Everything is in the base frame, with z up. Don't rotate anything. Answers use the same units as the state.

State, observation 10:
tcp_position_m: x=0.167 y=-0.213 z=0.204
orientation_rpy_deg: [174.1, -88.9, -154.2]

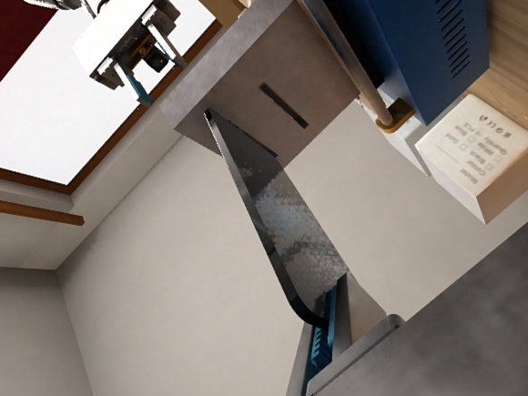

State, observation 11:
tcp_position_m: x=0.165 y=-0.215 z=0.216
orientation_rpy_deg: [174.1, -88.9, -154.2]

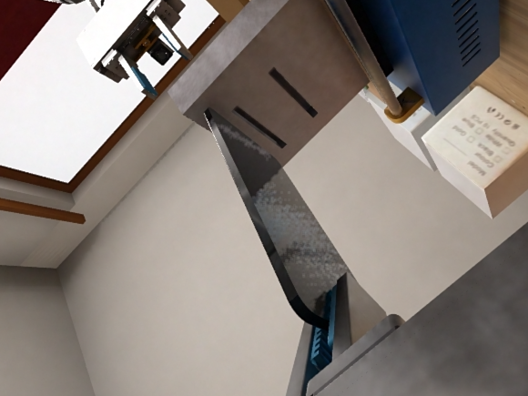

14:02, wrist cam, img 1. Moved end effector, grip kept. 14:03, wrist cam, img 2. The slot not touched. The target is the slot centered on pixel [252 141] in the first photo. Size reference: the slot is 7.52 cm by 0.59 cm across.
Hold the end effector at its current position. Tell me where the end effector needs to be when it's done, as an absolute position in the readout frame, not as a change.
x=0.165 y=-0.215 z=0.216
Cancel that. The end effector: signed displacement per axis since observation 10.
x=-0.002 y=-0.002 z=0.012
